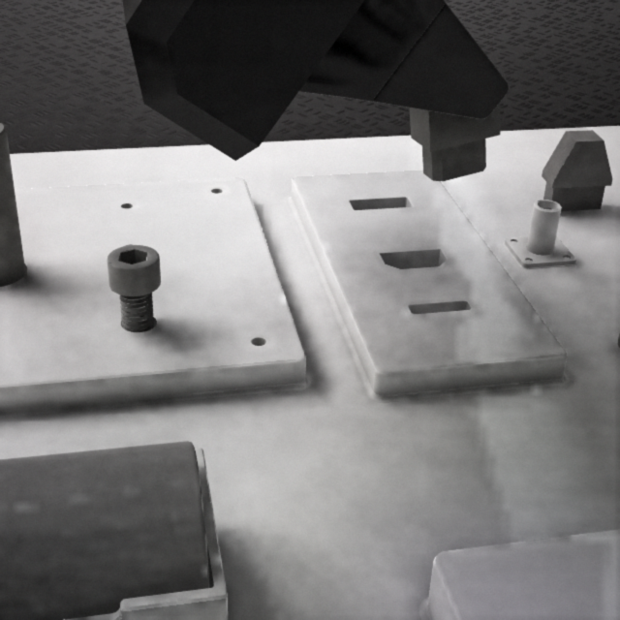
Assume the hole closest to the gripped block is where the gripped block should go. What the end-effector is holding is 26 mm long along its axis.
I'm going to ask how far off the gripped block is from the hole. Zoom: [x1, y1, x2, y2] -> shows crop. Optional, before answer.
[320, 30, 590, 300]
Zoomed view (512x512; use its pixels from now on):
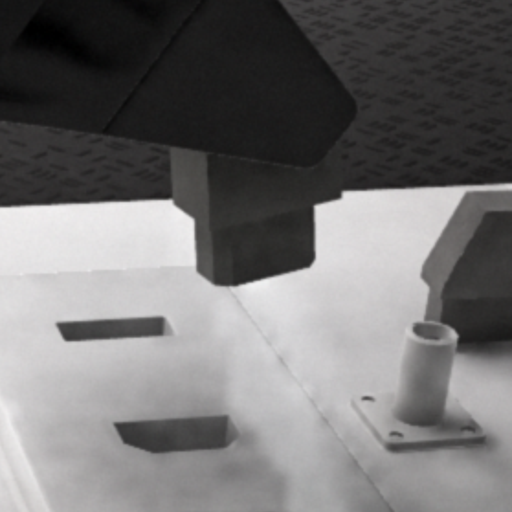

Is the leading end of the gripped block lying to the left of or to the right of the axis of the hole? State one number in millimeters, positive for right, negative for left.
9.0

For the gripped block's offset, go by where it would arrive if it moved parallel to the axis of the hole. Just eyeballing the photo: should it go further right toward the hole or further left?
It should go further left.

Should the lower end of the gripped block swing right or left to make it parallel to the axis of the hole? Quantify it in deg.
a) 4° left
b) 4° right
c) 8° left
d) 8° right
c

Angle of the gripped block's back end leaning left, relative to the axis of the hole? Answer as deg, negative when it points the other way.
8

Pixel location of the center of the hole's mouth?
(180, 433)

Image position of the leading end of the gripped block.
(259, 267)

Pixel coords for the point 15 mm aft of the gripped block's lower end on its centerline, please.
(255, 170)

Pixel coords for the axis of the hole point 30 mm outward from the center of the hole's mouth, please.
(197, 252)

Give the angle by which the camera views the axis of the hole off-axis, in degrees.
62°

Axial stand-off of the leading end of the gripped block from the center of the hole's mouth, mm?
27.9 mm

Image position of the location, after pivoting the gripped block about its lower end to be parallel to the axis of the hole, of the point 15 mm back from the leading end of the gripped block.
(270, 170)

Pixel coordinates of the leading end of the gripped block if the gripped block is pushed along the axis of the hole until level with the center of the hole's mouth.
(239, 435)
